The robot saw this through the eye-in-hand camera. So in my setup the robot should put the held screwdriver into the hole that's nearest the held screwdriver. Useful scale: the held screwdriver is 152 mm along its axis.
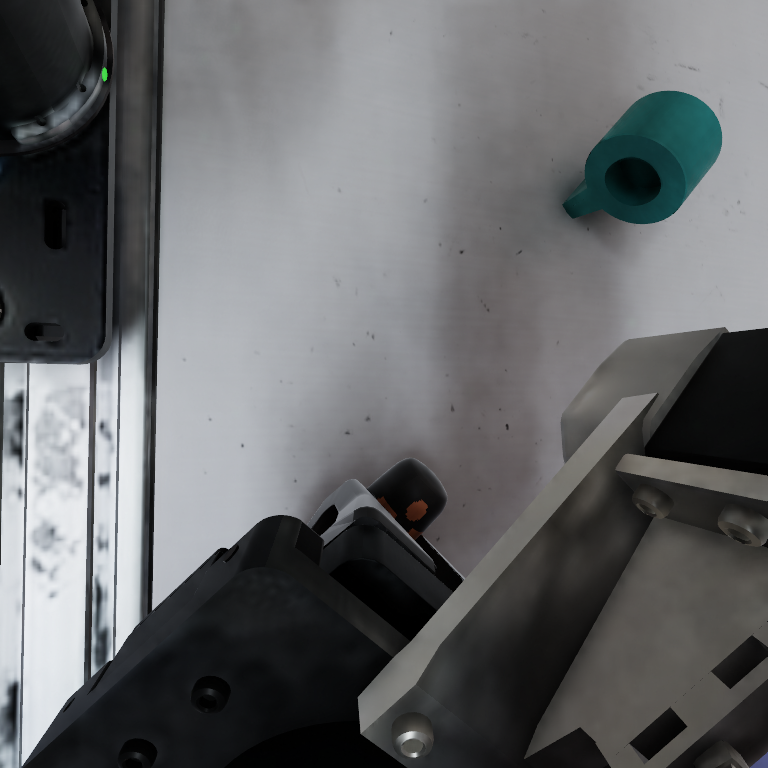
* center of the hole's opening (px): (631, 182)
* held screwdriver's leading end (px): (433, 474)
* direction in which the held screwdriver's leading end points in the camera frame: [0.71, -0.69, -0.14]
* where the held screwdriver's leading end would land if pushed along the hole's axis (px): (675, 174)

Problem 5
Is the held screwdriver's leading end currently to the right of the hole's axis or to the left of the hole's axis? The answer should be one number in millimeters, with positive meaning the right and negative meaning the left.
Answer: 12.4

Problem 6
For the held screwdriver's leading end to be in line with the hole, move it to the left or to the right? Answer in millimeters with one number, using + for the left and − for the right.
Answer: 12.4

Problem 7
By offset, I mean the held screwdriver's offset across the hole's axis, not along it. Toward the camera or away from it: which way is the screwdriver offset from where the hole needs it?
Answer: Toward

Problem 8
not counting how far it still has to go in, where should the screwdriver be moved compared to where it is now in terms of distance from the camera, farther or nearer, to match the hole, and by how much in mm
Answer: farther, 15.3 mm

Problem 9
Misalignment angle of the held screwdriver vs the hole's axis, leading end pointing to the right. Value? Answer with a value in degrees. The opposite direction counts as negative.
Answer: 7

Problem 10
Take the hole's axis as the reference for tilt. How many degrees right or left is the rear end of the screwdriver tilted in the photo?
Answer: 7° left.

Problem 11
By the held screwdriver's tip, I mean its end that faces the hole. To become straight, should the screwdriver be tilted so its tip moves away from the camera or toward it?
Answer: It should be tilted so its tip moves away from the camera.

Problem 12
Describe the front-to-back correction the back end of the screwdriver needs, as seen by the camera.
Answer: Leaning toward the camera
